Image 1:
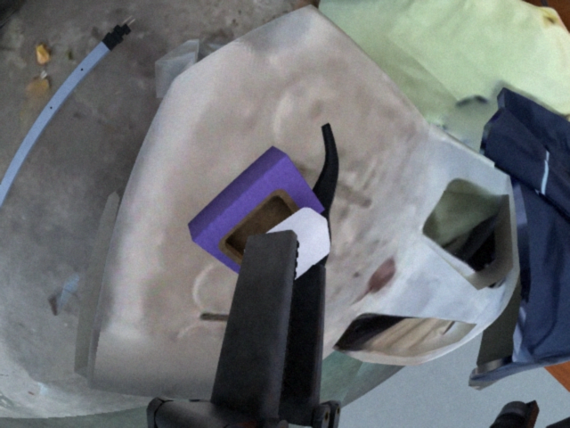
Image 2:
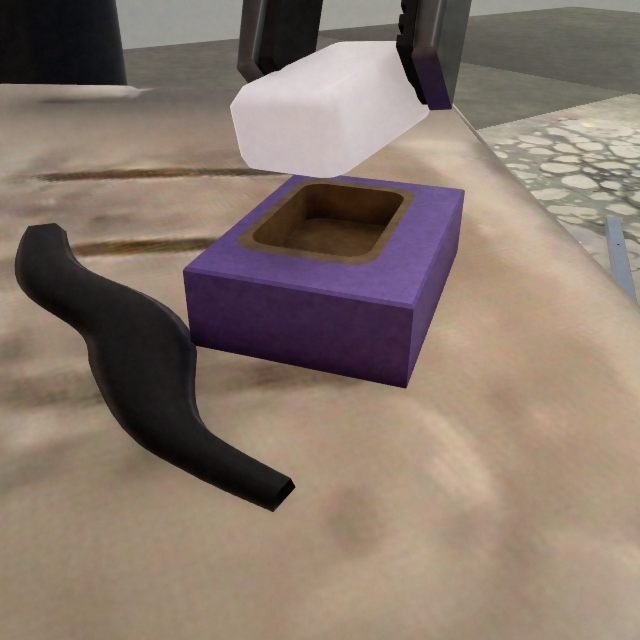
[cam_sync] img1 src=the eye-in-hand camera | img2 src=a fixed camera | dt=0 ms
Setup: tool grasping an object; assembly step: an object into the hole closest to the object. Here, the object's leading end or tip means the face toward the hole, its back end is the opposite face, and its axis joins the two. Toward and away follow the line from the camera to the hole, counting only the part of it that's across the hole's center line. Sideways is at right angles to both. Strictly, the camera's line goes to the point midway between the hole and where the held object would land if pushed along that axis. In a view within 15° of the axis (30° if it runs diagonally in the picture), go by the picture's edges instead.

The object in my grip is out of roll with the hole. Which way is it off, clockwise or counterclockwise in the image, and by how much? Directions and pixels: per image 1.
Clockwise, by 17°.

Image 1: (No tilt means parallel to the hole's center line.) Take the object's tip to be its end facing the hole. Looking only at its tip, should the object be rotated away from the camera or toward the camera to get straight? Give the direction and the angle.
Away from the camera, 7°

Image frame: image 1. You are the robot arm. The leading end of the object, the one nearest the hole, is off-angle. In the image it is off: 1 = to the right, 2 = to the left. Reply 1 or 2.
2

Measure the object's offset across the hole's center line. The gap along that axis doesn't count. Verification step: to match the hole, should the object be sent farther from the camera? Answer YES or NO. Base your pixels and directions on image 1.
YES

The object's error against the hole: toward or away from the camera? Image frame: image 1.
Toward

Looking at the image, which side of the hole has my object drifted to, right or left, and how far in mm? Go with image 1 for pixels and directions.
Right, 4.0 mm

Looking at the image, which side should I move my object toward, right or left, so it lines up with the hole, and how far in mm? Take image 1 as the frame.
Left, 4.0 mm
